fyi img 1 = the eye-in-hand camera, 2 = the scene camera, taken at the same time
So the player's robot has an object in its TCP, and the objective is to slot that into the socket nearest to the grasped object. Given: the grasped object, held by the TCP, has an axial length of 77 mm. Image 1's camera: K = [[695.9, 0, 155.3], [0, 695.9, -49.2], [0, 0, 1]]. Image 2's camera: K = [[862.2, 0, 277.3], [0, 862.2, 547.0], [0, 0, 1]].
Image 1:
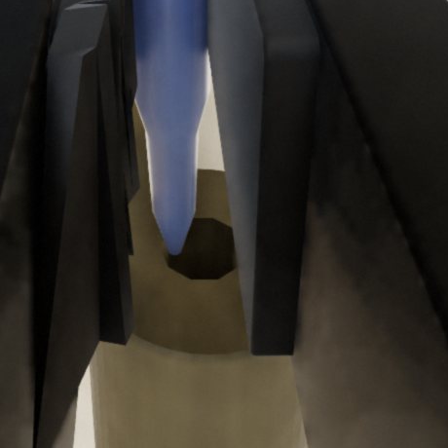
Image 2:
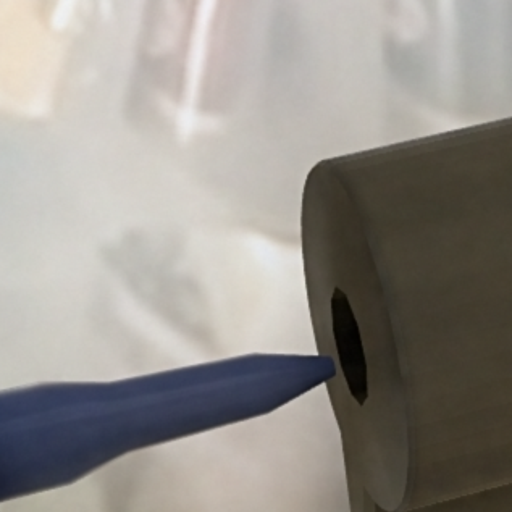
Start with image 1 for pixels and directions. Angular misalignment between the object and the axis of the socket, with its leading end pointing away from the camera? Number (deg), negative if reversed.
2
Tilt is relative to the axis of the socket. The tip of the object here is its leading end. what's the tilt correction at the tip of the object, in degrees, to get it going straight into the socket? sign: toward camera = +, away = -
+2°
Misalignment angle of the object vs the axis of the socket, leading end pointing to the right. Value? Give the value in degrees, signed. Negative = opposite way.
1
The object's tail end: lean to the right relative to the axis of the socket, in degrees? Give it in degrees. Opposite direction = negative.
-1
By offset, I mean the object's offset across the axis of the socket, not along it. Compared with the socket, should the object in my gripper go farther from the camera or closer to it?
It should go farther from the camera.
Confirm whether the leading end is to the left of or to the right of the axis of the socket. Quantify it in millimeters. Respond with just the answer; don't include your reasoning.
4.0 mm left
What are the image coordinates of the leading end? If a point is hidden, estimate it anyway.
[174, 249]
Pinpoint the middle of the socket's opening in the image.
[202, 247]
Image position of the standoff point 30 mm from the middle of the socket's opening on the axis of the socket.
[204, 74]
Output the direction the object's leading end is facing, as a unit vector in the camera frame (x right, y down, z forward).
[0.03, 0.91, 0.41]
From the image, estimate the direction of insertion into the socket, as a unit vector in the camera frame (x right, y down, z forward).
[0.01, 0.93, 0.38]
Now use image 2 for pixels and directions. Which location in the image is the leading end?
[332, 366]
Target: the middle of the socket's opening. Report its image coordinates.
[348, 347]
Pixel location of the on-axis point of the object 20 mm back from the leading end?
[132, 414]
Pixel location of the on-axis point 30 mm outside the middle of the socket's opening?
[63, 417]
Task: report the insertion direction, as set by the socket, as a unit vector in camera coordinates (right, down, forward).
[0.96, -0.26, 0.09]
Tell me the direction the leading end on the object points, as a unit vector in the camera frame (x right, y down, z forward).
[0.96, -0.26, 0.12]
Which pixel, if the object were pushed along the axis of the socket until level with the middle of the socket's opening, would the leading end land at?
[363, 358]
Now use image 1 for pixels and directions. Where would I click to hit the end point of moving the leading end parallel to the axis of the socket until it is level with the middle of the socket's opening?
[175, 266]
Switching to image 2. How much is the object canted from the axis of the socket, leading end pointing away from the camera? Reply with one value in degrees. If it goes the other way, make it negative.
2
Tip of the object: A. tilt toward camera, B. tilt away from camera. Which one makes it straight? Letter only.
A
